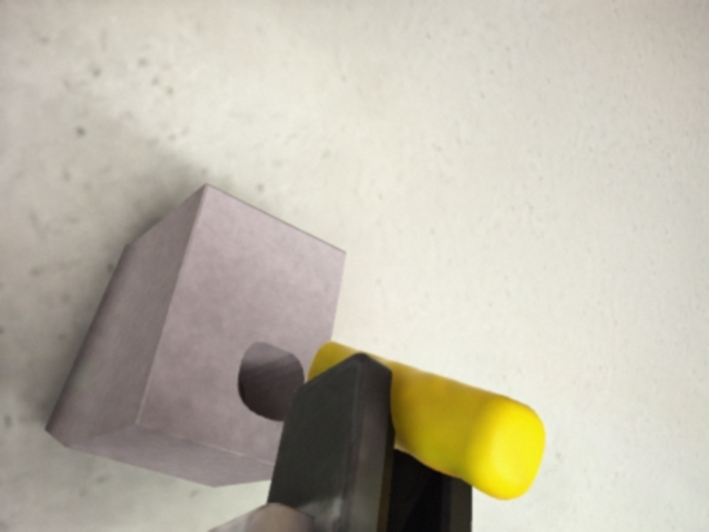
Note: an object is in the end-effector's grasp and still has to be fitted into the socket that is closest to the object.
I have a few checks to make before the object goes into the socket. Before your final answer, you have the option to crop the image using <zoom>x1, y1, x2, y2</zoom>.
<zoom>130, 110, 520, 500</zoom>
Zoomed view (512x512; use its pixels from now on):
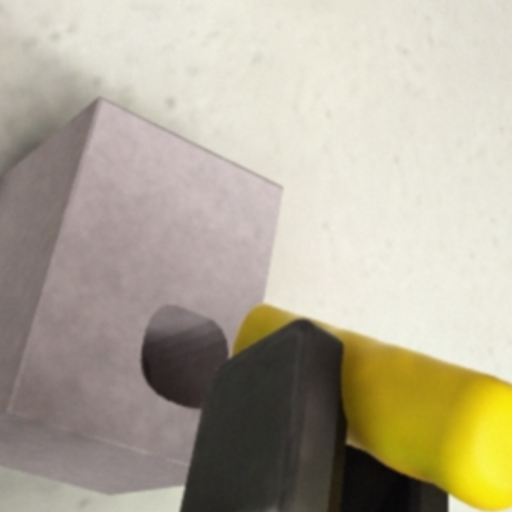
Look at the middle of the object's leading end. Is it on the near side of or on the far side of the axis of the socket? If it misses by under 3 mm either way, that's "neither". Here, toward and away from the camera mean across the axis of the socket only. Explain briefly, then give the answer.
Leading end at (262,347), socket at (186,355)
Gap along the axis ≈ 22.4 mm
Pushed straight in, it lands at (184,371)
Its miss has a component of 6.6 px to the near side
Scale that way ≈ 5.21 px/mm
Offset = 6.6 / 5.21 = 1.3 mm
=> neither
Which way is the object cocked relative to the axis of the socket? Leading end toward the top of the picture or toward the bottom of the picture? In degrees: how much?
18° up
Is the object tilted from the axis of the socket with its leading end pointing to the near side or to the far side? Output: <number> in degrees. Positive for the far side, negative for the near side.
+13
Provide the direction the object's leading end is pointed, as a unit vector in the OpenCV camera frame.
[-0.49, -0.06, 0.87]
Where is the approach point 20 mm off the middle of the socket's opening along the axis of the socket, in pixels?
(255,333)
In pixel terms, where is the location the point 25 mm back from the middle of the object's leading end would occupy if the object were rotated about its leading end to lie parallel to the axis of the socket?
(376,313)
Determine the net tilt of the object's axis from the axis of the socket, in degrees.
22
